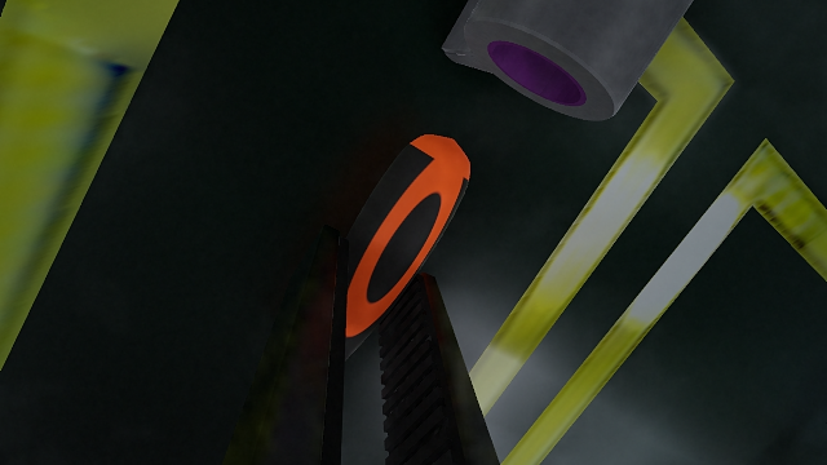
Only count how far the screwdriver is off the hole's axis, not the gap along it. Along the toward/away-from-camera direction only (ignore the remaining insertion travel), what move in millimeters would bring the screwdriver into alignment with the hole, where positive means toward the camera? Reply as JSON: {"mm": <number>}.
{"mm": 9}
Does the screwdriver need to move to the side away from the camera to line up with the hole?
No
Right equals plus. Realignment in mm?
9 mm
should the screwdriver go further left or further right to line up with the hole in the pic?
further right
